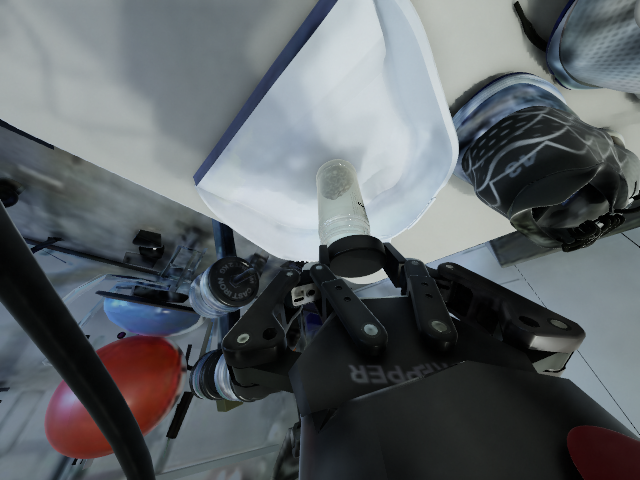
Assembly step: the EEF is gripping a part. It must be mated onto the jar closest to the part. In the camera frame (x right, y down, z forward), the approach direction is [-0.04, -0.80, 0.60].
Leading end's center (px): (354, 252)
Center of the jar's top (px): (346, 246)
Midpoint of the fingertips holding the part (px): (353, 252)
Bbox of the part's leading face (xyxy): [325, 234, 383, 266]
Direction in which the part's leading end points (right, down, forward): [-0.03, -0.80, 0.60]
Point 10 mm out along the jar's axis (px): (347, 256)
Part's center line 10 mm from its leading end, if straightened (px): (356, 262)
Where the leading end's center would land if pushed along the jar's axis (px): (353, 246)
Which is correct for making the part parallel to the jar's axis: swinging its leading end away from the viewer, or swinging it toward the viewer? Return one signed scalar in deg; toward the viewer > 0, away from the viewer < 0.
0
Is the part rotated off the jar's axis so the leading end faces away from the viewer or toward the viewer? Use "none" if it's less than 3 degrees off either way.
none
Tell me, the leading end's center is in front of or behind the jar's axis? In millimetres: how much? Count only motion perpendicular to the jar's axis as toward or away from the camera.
Behind, 2 mm
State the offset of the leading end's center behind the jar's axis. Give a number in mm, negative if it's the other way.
2
